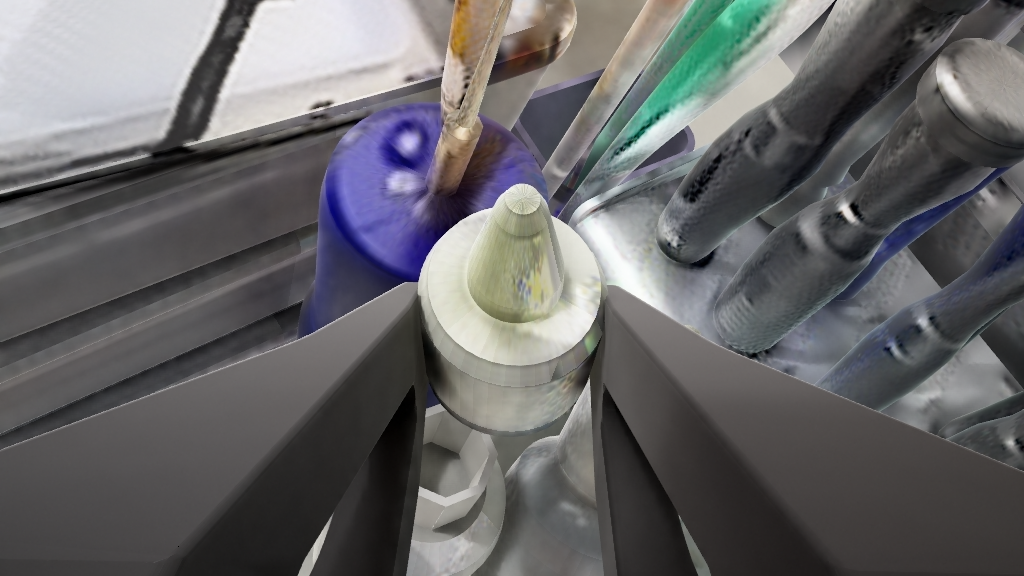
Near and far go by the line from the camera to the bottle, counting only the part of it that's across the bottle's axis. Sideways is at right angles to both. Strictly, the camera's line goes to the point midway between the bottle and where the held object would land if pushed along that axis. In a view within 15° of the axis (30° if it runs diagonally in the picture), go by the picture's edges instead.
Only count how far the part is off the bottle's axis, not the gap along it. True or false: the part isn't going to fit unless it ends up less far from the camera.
True
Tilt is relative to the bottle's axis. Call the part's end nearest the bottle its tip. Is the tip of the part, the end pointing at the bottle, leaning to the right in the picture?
Yes
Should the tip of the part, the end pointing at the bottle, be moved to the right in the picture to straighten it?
No
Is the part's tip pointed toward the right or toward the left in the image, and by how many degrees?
Toward the right, 10°
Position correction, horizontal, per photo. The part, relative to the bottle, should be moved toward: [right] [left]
Left
